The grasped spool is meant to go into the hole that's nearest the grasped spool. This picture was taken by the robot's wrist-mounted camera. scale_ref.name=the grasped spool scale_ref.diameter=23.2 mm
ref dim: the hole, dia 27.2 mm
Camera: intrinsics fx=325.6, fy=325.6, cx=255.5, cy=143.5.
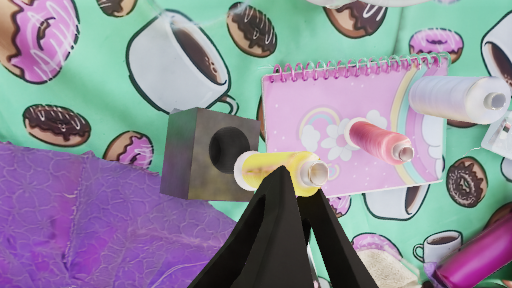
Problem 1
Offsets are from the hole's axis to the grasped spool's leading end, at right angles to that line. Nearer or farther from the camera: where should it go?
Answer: nearer
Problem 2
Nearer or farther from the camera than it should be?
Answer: farther
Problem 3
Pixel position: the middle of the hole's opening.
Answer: (230, 150)
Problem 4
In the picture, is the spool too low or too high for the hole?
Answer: It's too low in the picture.
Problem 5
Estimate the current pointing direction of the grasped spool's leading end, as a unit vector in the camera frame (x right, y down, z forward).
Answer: [-0.44, 0.05, 0.90]
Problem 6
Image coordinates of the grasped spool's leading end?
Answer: (251, 170)
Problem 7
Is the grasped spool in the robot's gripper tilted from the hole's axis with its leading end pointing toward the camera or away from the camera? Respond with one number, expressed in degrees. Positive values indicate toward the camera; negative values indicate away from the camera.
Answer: -10
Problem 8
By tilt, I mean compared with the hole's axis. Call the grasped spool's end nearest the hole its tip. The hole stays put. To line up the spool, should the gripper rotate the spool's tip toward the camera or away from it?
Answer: Rotate the tip 10° toward the camera.
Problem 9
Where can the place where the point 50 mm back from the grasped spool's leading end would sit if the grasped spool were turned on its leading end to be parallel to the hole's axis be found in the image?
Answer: (316, 174)
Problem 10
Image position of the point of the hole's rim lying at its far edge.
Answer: (250, 150)
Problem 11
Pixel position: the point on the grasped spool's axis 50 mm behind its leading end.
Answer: (300, 173)
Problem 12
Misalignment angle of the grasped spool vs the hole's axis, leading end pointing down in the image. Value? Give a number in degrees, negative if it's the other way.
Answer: 1
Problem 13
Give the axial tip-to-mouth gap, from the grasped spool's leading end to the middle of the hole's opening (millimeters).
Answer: 3.5 mm
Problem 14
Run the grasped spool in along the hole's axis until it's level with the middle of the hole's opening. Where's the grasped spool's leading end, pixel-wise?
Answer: (248, 170)
